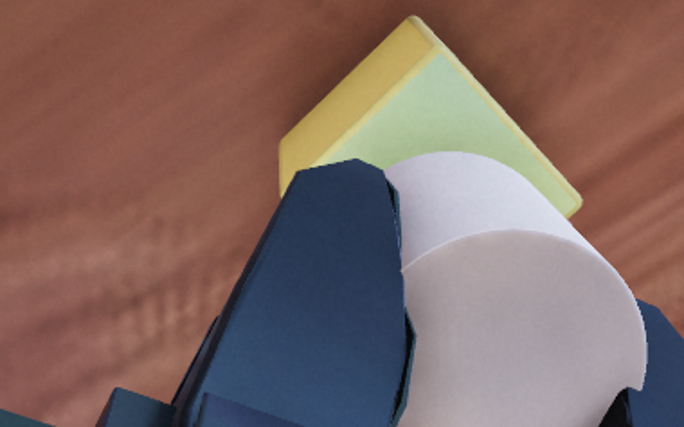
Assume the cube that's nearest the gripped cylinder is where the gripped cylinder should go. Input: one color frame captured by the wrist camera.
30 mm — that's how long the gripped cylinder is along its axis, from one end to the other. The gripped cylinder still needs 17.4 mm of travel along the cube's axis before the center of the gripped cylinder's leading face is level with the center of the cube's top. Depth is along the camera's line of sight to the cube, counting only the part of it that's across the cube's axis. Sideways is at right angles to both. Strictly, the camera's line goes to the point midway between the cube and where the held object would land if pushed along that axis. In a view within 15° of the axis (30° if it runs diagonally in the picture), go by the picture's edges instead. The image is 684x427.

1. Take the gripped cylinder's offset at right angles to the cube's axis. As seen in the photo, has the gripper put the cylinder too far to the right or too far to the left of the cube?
It has put it too far to the left.
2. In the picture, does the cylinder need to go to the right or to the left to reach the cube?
It needs to go to the right.
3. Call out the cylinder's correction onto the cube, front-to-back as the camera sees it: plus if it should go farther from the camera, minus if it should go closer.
-3 mm
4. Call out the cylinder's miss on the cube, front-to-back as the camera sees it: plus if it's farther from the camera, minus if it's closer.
+3 mm
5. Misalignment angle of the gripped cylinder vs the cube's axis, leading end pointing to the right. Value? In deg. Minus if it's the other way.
-2
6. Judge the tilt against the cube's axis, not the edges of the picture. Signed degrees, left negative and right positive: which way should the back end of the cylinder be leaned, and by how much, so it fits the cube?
-2°
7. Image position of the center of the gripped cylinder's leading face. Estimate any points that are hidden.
(443, 270)
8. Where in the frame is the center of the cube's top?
(434, 201)
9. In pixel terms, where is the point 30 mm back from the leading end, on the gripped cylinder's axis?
(501, 374)
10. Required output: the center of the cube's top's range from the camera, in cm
15.0 cm
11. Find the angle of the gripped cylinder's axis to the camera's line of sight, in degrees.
22°
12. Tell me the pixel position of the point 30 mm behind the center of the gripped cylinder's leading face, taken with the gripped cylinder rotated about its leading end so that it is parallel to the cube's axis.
(488, 376)
